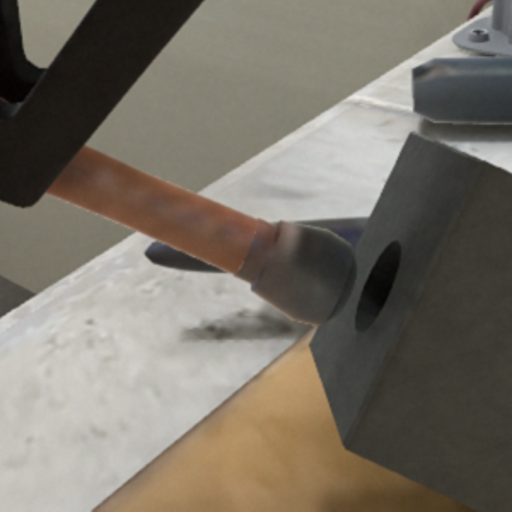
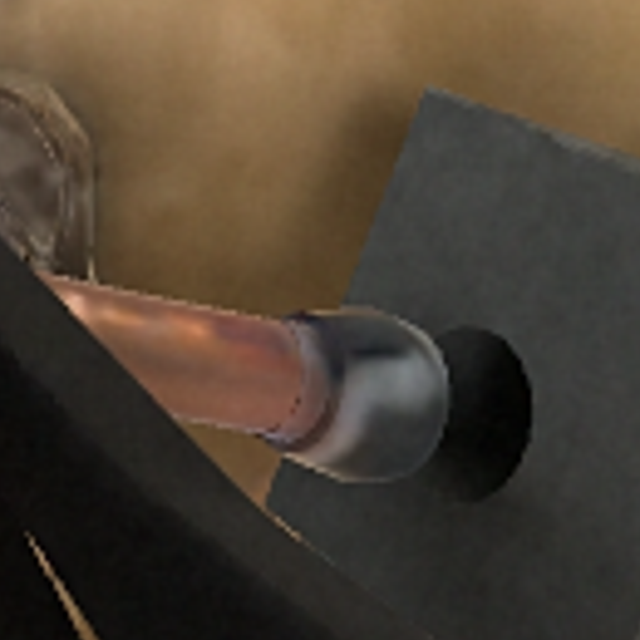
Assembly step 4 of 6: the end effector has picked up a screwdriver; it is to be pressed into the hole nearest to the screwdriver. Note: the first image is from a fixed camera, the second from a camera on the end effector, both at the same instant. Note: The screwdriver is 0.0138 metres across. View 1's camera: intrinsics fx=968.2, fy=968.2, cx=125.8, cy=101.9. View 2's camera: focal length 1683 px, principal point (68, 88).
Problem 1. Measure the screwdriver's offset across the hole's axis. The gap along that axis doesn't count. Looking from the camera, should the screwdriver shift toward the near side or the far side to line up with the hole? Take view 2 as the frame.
Near side
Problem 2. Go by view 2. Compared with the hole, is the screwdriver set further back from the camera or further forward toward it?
Further back
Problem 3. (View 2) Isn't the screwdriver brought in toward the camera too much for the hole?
No
